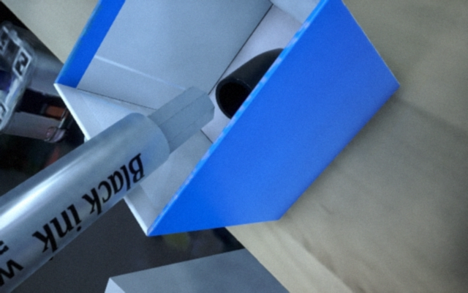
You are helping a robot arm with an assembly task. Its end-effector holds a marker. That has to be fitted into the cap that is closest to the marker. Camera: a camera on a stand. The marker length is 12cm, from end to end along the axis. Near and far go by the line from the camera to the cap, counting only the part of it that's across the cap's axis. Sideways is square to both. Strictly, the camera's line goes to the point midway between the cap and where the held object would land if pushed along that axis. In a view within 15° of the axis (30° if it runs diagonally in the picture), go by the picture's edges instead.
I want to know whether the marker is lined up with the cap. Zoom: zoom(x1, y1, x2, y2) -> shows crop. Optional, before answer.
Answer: zoom(90, 20, 300, 230)
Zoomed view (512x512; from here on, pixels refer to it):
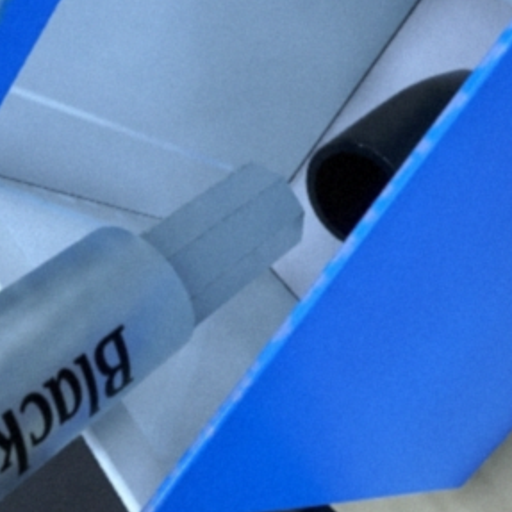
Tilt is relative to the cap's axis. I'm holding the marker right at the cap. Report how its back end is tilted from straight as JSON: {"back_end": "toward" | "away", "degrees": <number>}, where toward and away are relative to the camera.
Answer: {"back_end": "away", "degrees": 2.8}
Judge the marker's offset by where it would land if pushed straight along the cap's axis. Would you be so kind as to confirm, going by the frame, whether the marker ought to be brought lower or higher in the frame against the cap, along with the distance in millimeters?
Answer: Lower, 8.6 mm
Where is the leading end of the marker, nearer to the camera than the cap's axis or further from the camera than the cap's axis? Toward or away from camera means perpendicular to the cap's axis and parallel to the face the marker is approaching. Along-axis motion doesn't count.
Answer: Further
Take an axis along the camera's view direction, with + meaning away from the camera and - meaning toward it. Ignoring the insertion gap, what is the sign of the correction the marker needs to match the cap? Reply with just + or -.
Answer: -
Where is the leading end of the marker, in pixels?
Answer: (266, 206)
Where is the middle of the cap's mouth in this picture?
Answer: (356, 198)
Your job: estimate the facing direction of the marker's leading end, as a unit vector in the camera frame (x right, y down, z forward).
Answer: [0.54, -0.53, 0.65]
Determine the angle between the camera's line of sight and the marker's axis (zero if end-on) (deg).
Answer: 49.2
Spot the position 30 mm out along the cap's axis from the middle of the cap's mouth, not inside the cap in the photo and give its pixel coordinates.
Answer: (259, 281)
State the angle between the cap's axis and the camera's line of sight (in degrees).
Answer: 41.4
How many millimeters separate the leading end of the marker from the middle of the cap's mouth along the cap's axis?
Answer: 17.0 mm
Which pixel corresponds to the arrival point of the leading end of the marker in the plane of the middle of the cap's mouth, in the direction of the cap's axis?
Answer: (320, 165)
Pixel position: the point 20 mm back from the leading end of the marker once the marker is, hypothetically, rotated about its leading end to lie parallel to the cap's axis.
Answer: (189, 265)
